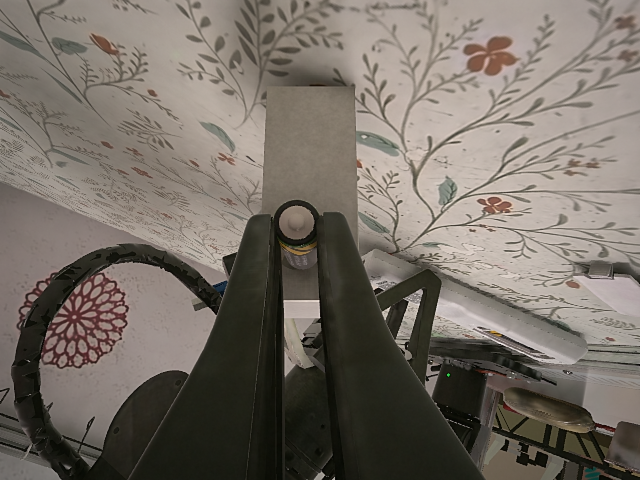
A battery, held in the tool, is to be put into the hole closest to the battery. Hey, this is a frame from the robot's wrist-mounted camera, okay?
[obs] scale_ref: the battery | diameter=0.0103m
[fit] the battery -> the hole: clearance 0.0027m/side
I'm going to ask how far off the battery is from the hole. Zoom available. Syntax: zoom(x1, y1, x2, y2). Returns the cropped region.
zoom(230, 190, 360, 320)
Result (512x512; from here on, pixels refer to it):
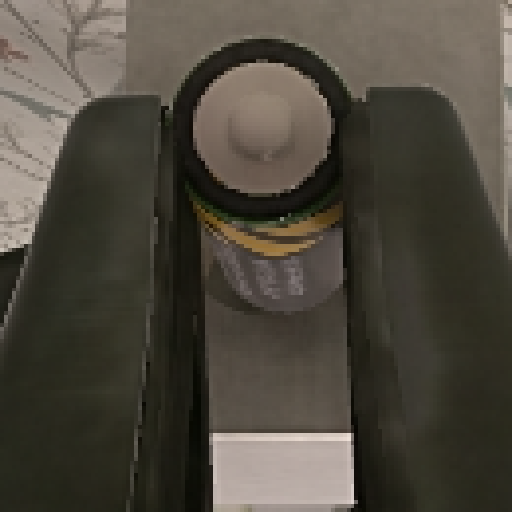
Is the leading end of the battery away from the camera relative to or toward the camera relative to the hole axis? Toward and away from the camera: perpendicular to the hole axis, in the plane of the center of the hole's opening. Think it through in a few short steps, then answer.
Leading end at (286, 248), hole at (270, 220)
Gap along the axis ≈ 1.2 mm
Pushed straight in, it lands at (286, 252)
Its miss has a component of 34.5 px toward the camera
Scale that way ≈ 12.11 px/mm
Offset = 34.5 / 12.11 = 2.8 mm
So: Toward
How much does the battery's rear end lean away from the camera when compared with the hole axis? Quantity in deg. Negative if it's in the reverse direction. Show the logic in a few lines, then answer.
If it were straight, the battery would be seen about 16° from end-on
It's seen about 9° from end-on
Its rear end leans 16 - 9 = 7° toward the camera, so its leading end points away from the camera
So: -7
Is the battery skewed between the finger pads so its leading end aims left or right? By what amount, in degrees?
Right, 1°
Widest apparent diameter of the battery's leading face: 131 px
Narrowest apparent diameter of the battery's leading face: 129 px
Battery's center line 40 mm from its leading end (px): (264, 140)
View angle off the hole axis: 17°
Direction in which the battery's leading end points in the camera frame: [-0.01, 0.18, 0.98]
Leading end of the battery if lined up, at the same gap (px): (270, 216)
